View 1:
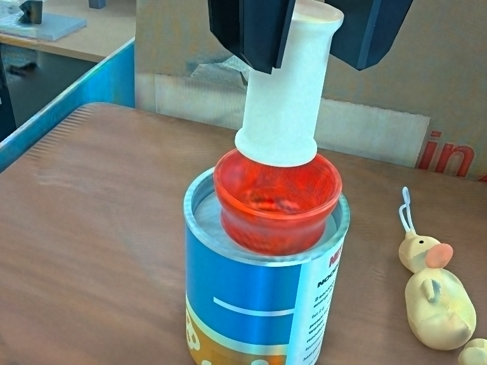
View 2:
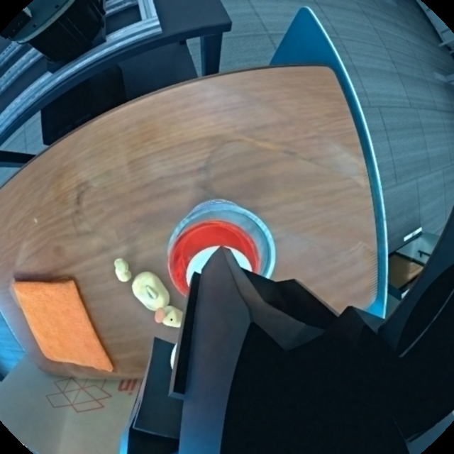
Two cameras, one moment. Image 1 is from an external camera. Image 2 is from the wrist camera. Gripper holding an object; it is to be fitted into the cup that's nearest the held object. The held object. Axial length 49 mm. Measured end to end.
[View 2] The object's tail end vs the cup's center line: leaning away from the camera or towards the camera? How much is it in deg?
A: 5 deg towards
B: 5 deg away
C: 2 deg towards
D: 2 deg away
B
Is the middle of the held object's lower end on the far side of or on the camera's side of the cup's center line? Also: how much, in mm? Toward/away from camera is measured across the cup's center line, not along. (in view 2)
0.6 mm to the camera's side
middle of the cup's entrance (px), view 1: (277, 175)
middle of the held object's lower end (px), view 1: (275, 146)
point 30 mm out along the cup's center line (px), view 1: (286, 102)
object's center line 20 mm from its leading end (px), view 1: (283, 94)
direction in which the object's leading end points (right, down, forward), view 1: [-0.11, 0.85, 0.52]
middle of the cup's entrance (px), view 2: (214, 267)
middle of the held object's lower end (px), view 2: (219, 275)
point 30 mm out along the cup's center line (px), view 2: (216, 297)
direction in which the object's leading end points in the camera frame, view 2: [-0.08, -0.27, 0.96]
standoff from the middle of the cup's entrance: 11.9 mm
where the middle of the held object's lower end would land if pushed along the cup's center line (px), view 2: (218, 266)
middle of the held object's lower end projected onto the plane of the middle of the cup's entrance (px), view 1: (272, 174)
